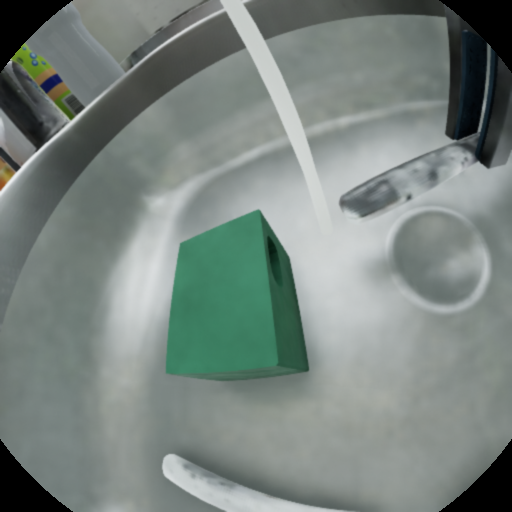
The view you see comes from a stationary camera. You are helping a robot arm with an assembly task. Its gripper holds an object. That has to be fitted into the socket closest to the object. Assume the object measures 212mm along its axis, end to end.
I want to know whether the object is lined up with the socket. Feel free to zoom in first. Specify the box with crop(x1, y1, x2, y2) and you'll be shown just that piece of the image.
crop(180, 80, 490, 390)
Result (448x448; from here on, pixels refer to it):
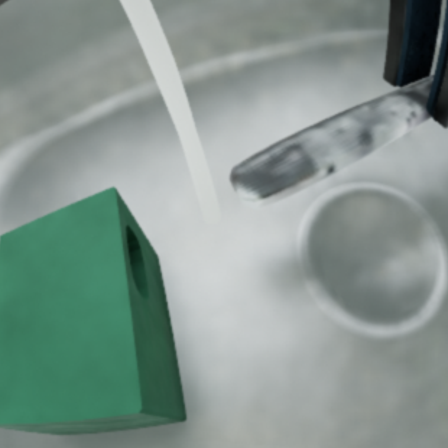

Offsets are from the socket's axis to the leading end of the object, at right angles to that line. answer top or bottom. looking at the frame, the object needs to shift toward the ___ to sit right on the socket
bottom

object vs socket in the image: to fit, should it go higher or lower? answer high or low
low

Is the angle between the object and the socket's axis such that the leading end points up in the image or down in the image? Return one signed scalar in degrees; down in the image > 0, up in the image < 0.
7

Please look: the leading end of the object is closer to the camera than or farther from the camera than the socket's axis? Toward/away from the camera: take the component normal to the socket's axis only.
farther

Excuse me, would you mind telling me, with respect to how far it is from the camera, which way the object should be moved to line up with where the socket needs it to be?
Nearer the camera

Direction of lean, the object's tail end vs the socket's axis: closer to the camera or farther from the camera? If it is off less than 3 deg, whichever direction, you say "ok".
ok
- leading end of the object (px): (236, 191)
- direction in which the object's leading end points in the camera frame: [-0.85, 0.42, 0.33]
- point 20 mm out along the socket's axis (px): (211, 236)
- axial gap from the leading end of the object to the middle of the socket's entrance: 30.7 mm
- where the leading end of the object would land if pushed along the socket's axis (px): (132, 228)
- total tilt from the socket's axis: 7 deg
